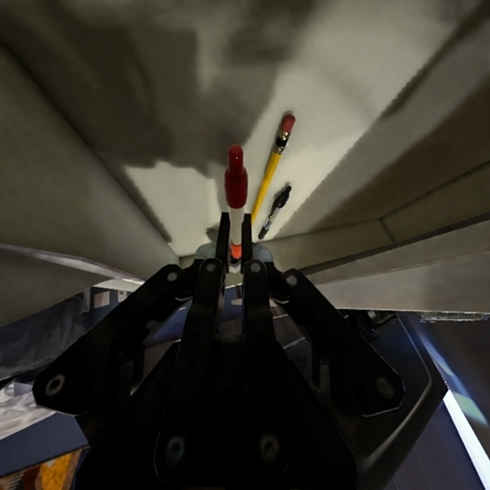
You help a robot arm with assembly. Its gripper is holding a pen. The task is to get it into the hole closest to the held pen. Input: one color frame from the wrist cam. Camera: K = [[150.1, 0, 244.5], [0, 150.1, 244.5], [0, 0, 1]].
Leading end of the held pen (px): (237,257)
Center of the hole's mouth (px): (233,259)
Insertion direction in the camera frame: [-0.05, 0.33, 0.94]
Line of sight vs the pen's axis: 16°

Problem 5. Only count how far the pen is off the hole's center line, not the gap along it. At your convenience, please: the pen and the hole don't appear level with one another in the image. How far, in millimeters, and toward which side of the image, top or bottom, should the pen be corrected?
Toward the bottom, 2 mm

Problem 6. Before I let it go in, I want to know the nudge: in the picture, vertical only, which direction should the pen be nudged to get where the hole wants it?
Down

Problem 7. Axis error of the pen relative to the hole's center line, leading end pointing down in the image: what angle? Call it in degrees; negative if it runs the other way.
1

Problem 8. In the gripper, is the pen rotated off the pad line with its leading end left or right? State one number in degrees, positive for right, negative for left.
0
